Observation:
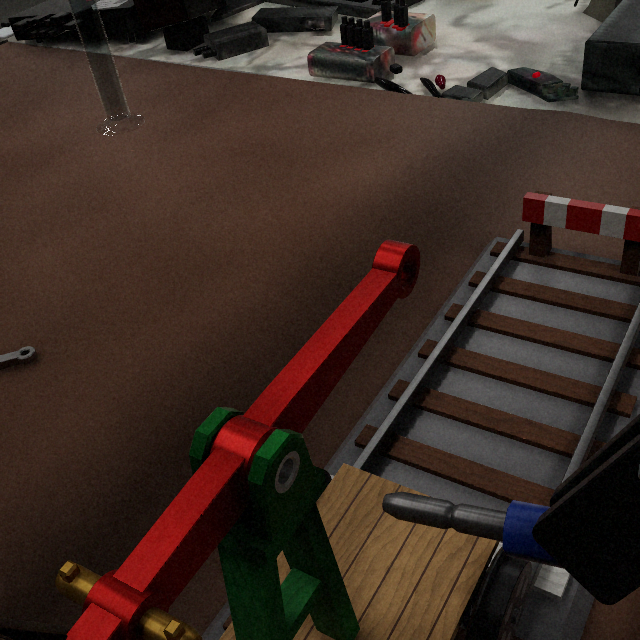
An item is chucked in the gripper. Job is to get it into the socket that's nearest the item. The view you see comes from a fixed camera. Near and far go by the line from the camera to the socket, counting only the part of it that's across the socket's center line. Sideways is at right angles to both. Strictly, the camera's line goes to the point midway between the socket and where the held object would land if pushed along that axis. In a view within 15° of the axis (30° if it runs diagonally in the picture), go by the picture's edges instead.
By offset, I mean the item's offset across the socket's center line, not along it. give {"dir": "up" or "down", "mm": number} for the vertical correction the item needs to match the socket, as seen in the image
{"dir": "down", "mm": 2.3}
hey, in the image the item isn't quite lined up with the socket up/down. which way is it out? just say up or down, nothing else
up
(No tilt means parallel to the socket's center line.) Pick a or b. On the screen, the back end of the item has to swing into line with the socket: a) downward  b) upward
a
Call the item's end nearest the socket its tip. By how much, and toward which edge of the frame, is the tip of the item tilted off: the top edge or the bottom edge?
10° toward the bottom edge
